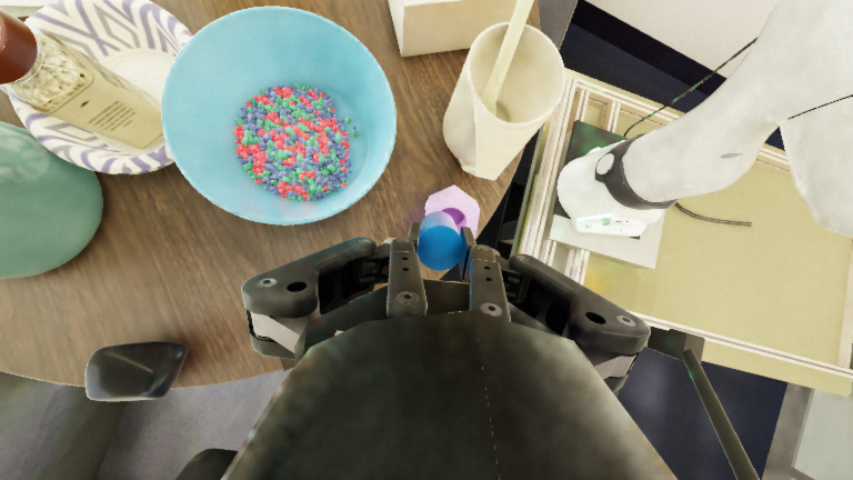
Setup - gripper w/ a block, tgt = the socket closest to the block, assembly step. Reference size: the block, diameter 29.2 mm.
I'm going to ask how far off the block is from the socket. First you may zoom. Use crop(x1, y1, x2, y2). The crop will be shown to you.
crop(400, 170, 520, 290)
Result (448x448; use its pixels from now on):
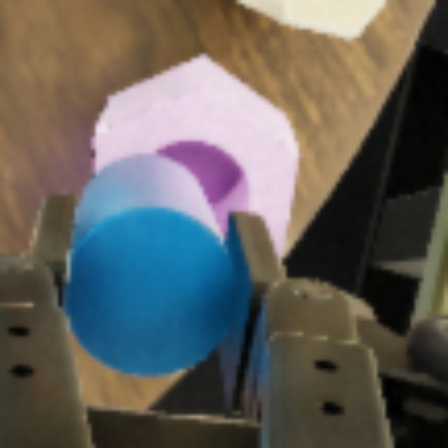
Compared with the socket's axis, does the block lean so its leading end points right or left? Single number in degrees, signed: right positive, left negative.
-3.7
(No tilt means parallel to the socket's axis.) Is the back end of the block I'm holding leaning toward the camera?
Yes.
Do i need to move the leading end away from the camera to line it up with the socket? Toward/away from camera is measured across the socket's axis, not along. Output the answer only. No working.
yes
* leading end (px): (142, 217)
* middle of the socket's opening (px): (189, 199)
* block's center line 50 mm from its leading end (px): (148, 278)
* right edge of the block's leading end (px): (207, 223)
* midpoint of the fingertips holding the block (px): (148, 252)
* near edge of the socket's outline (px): (196, 140)
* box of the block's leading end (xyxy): [78, 153, 207, 279]
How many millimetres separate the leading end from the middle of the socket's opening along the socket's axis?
Hard to tell at this size: about 6 to 31 mm. A closer look would settle it.
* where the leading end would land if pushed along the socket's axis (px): (148, 187)
